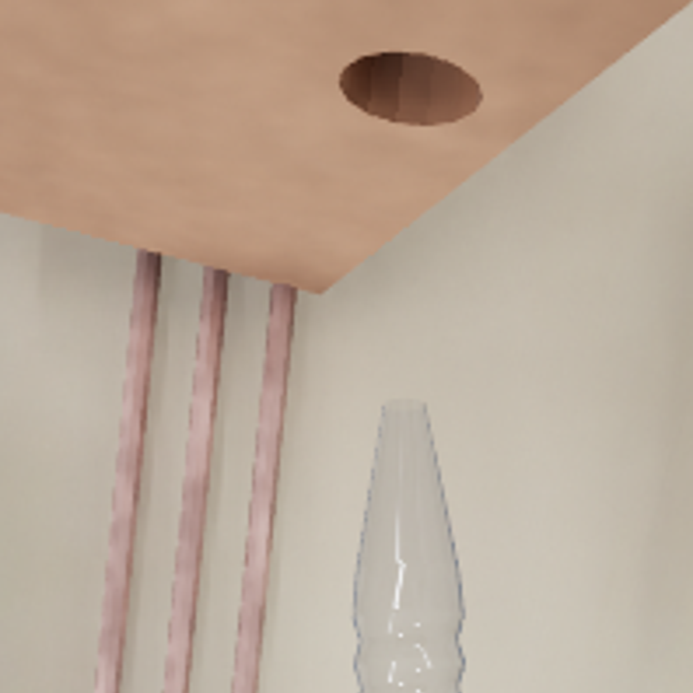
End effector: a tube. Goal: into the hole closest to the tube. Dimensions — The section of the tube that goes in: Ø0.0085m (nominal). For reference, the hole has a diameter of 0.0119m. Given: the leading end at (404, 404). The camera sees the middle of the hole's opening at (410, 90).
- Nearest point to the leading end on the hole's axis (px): (381, 388)
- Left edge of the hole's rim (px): (338, 81)
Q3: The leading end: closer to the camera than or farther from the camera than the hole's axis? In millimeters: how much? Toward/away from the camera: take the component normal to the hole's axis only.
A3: 3.9 mm farther
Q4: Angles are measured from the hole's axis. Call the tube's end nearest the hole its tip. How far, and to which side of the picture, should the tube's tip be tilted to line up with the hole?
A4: 7° to the right
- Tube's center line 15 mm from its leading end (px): (407, 581)
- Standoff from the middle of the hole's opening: 24.4 mm
